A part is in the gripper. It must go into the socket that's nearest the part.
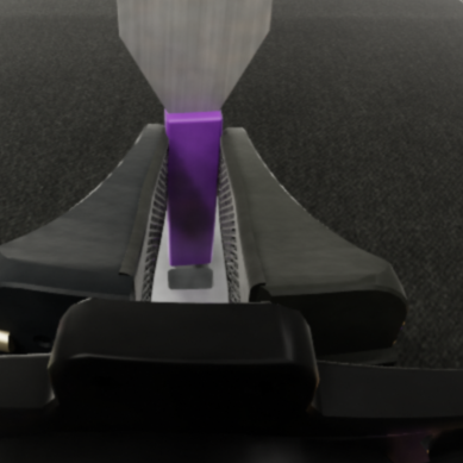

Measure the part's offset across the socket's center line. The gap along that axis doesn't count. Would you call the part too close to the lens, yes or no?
No
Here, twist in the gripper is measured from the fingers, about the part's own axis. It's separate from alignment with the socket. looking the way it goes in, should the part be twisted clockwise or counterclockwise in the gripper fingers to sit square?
clockwise
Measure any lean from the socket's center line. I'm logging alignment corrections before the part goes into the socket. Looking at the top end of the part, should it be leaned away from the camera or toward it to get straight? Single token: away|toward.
away
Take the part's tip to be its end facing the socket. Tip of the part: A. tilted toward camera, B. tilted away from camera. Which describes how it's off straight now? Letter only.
B
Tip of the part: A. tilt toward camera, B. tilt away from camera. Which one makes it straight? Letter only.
A
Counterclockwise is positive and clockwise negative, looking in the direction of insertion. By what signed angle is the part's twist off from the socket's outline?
+4°
